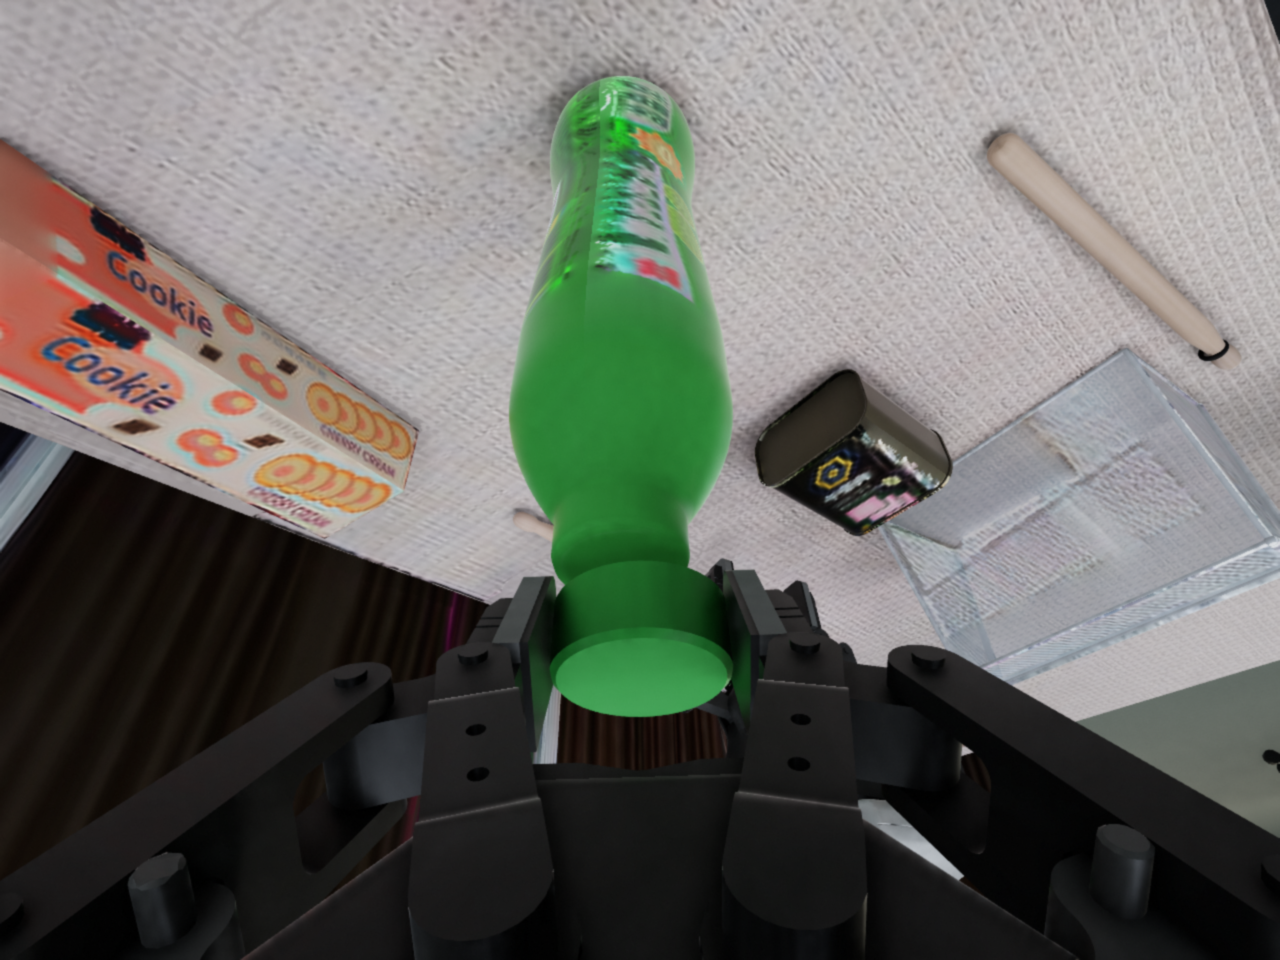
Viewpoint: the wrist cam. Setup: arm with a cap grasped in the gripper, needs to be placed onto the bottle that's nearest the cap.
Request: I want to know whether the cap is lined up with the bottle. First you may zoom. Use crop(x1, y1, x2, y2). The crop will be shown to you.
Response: crop(470, 450, 790, 770)
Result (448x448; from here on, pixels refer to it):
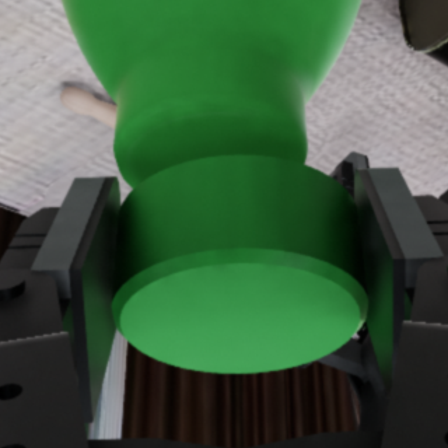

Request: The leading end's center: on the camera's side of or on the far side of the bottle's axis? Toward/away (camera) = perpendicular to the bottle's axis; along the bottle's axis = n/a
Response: far side

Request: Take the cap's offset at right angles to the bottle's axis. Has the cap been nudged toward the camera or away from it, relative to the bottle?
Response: Away from it

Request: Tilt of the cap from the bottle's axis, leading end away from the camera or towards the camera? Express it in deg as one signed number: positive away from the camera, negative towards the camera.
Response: 1

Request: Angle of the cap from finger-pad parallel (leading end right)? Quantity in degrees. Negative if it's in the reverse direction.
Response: 0

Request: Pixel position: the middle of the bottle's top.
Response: (210,163)

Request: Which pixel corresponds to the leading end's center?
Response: (238,225)

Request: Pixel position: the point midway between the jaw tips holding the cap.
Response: (238,241)

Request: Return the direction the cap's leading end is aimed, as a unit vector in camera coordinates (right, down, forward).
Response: [-0.02, -0.74, 0.68]

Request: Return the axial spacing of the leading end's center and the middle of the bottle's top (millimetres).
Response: 11
